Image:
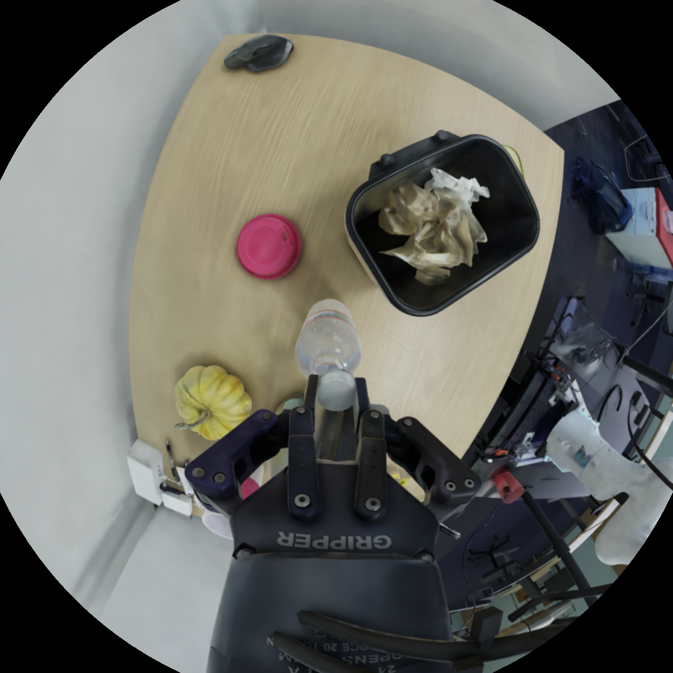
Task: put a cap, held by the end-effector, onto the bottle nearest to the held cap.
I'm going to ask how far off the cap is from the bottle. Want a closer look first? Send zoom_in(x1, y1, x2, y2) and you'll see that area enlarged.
zoom_in(290, 340, 390, 440)
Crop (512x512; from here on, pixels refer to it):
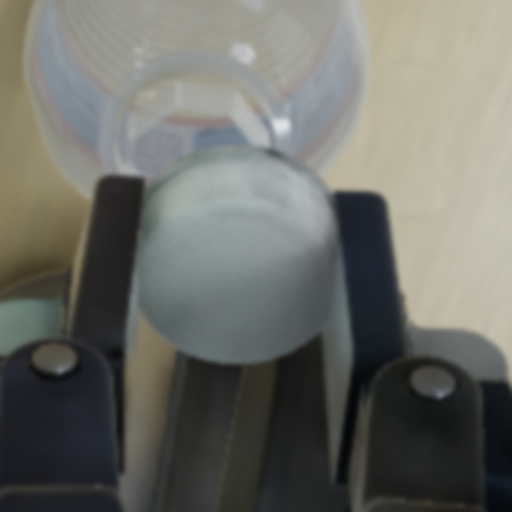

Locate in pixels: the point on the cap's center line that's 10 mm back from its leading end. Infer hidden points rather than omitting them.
[237, 276]

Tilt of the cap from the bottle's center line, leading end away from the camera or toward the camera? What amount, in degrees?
Toward, 7°

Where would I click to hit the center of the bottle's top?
[194, 171]

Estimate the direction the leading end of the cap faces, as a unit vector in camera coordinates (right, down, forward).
[0.00, -0.40, 0.92]

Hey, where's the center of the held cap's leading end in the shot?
[237, 233]

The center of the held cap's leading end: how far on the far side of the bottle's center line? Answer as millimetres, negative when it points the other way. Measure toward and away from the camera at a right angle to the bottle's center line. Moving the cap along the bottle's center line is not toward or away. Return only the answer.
0.3

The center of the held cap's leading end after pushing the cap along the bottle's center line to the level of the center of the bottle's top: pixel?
[234, 172]

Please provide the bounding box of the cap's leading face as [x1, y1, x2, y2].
[132, 143, 342, 315]
